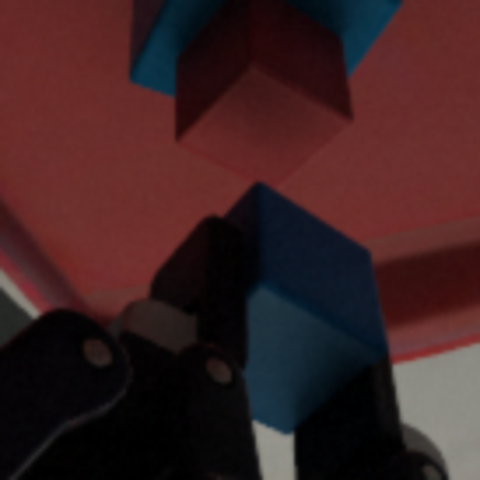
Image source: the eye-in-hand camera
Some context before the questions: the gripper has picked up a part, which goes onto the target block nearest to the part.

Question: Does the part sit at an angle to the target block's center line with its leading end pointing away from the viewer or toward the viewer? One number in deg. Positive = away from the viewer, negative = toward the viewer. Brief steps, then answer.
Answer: If it were straight, the part would be seen about 52° from end-on
It's seen about 39° from end-on
Its tail end leans 52 - 39 = 13° toward the viewer, so its leading end points away from the viewer
Answer: +13
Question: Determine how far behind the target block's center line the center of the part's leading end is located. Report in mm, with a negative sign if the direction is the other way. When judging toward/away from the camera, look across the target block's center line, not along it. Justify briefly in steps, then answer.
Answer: Leading end at (270, 261), target block at (264, 134)
Gap along the axis ≈ 35.1 mm
Pushed straight on, it lands at (262, 135)
Its miss has a component of 1.5 px away from the viewer
Scale that way ≈ 3.29 px/mm
Offset = 1.5 / 3.29 = 0.5 mm
Answer: +0.5
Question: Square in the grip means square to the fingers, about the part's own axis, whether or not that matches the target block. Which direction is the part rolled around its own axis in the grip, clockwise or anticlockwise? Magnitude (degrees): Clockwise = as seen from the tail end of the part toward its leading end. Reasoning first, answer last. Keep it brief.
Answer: Across its leading end, its midline runs from (210, 226) to (326, 294)
Square in the fingers, that would run from (210, 226) to (326, 293)
So it's rolled about 1° clockwise
Answer: clockwise, 1 degree
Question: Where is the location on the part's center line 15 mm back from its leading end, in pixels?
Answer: (273, 311)
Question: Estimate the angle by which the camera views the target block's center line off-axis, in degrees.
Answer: 44 degrees
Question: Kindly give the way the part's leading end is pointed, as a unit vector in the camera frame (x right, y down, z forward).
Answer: [-0.06, -0.67, 0.74]
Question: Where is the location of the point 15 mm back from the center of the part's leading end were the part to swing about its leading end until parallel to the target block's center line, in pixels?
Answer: (274, 323)
